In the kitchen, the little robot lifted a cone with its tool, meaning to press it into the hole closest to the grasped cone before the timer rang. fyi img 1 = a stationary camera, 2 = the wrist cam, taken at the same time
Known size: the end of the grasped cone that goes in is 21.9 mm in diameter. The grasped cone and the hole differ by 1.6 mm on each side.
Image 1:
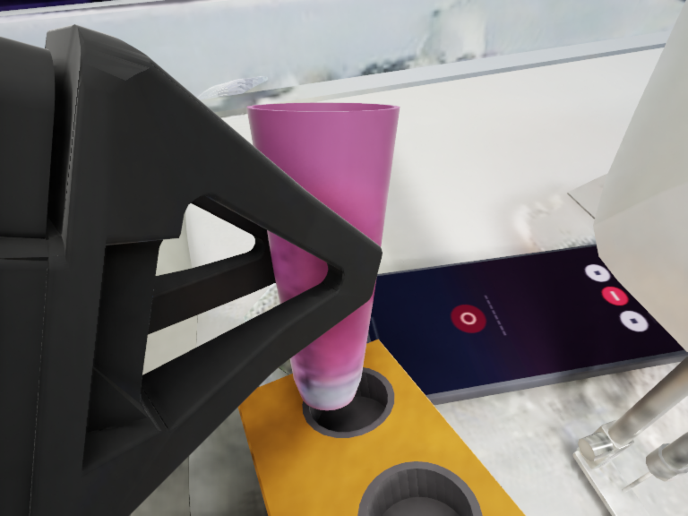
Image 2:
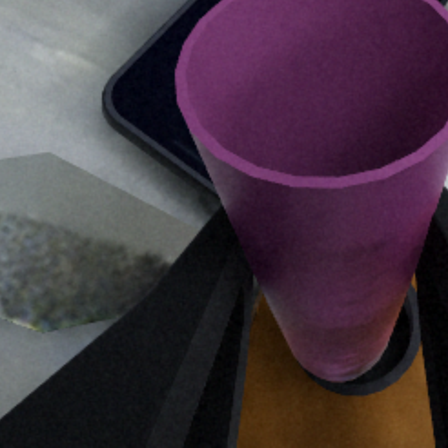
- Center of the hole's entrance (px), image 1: (348, 399)
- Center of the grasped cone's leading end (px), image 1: (327, 391)
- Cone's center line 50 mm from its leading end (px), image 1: (326, 241)
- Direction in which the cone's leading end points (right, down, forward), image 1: [0.00, 0.92, 0.38]
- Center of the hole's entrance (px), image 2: (355, 319)
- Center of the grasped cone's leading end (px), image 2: (338, 338)
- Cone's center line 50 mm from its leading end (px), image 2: (334, 210)
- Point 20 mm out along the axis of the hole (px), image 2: (354, 295)
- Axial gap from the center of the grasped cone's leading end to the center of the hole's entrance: 4.5 mm
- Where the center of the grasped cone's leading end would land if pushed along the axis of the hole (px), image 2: (339, 342)
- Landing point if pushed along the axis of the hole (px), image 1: (330, 401)
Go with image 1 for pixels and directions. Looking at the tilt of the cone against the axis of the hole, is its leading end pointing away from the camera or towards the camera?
Towards
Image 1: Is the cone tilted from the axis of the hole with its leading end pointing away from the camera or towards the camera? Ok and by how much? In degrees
Towards, 4°
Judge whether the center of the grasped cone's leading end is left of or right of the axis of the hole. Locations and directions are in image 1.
Left
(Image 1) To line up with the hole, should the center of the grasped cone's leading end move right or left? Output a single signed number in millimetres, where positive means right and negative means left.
5.7
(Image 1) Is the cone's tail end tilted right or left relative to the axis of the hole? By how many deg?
Right, 9°
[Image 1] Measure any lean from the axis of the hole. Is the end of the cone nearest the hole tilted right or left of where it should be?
left
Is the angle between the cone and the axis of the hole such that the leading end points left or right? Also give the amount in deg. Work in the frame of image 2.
Left, 1°
